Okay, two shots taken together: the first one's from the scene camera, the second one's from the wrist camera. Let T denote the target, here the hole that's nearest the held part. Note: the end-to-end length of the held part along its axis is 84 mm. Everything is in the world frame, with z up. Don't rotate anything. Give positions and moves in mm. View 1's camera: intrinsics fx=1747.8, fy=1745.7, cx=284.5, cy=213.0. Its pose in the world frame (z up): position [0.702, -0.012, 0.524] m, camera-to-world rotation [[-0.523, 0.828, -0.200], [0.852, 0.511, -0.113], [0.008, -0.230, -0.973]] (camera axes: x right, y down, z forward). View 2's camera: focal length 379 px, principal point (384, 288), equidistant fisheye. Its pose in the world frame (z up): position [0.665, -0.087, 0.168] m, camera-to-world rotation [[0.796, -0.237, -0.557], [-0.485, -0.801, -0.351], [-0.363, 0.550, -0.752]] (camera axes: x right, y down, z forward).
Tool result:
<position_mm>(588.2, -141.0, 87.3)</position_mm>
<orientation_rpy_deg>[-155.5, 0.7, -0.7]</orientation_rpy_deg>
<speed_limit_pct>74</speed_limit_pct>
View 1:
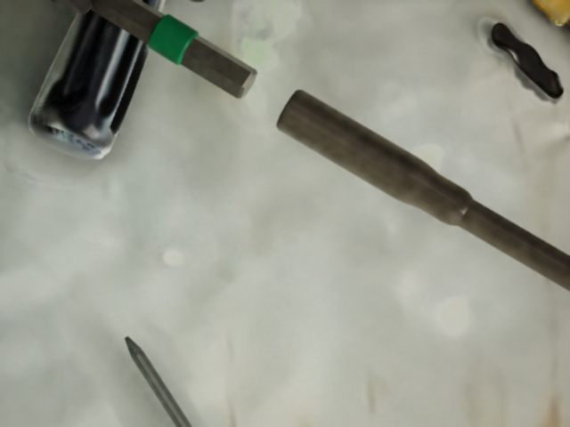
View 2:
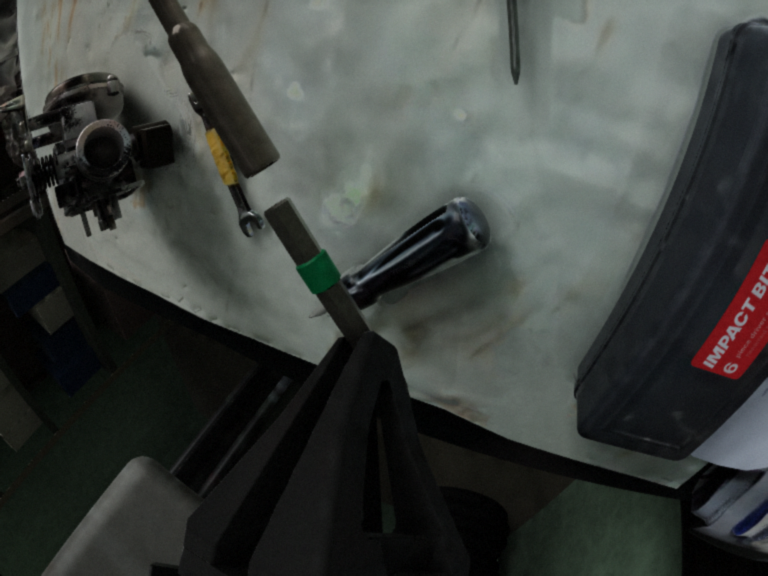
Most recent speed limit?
74%
